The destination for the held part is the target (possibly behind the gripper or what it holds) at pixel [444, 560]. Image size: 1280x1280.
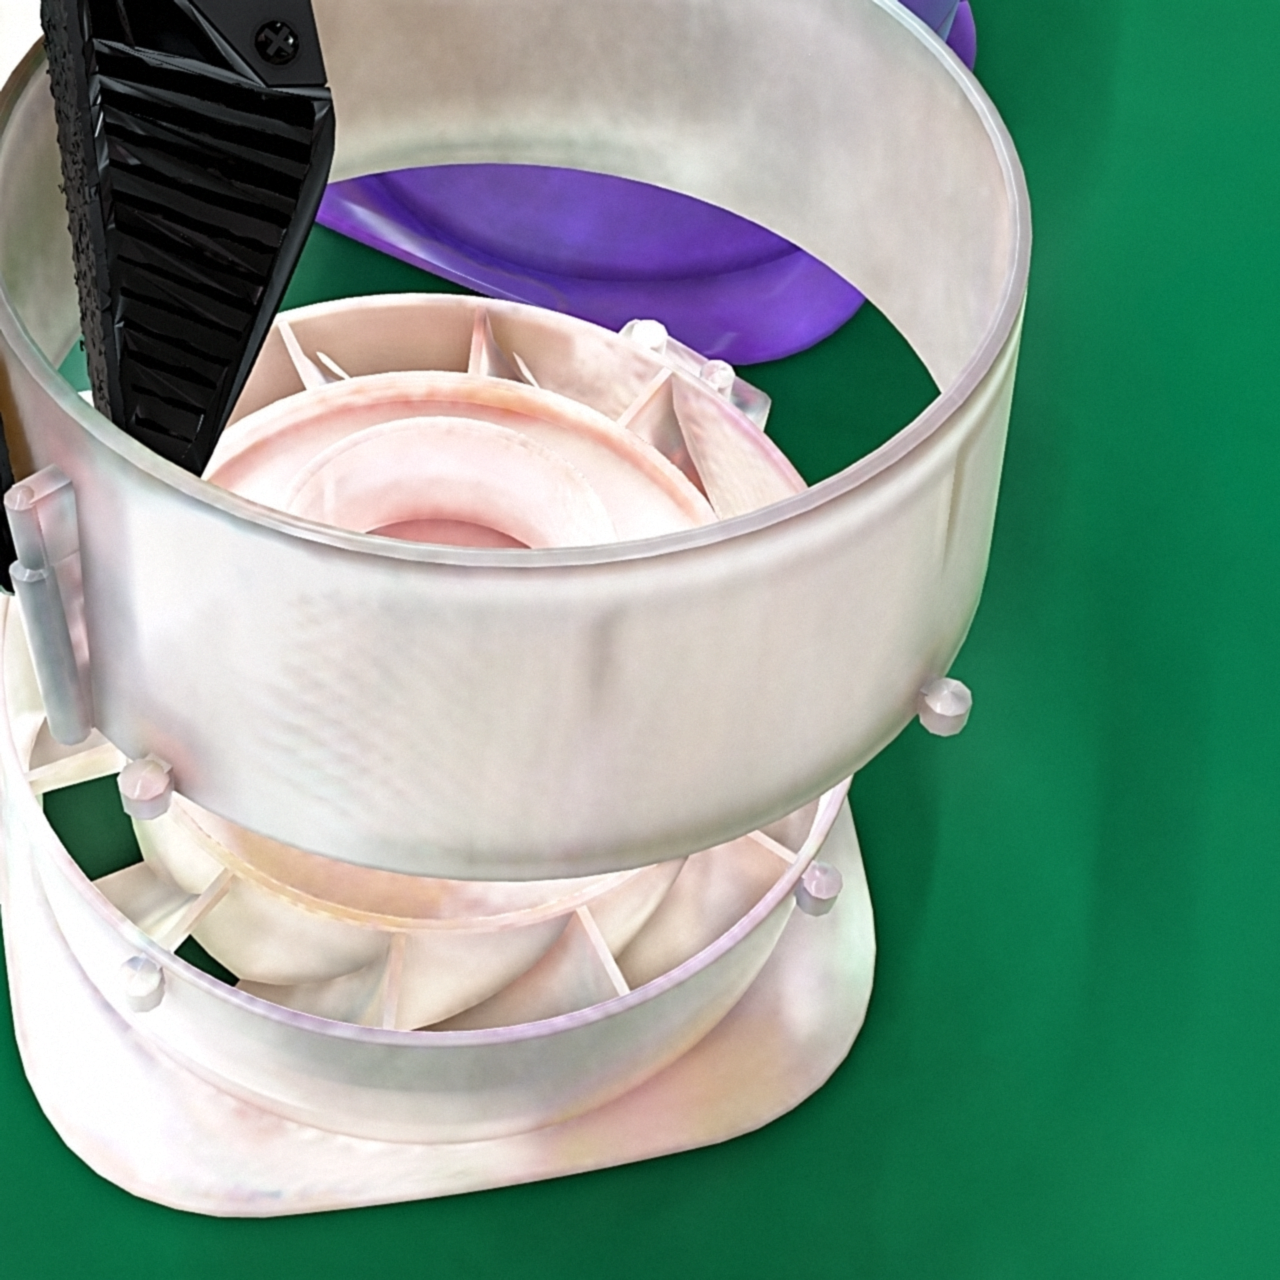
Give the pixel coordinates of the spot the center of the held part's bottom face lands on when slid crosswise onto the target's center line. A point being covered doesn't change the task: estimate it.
[451, 468]
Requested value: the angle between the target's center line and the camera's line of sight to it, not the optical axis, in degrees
33
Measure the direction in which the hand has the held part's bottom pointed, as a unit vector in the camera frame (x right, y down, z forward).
[-0.07, 0.62, 0.78]
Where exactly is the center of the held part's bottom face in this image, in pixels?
[503, 468]
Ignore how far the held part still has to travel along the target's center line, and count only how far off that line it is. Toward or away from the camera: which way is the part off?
Away from the camera
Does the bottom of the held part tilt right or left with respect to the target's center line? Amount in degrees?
3° right
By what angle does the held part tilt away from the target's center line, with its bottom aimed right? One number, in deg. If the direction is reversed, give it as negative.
3
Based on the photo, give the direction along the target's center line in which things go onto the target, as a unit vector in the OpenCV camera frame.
[-0.12, 0.51, 0.85]
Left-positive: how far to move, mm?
6.7 mm
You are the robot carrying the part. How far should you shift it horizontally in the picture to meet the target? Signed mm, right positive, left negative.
-6.7 mm
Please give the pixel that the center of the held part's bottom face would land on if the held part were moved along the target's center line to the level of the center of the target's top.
[493, 560]
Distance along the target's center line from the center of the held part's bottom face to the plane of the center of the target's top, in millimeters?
21.8 mm
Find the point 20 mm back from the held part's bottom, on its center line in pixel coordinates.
[506, 356]
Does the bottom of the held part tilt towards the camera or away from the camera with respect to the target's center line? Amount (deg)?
7° towards
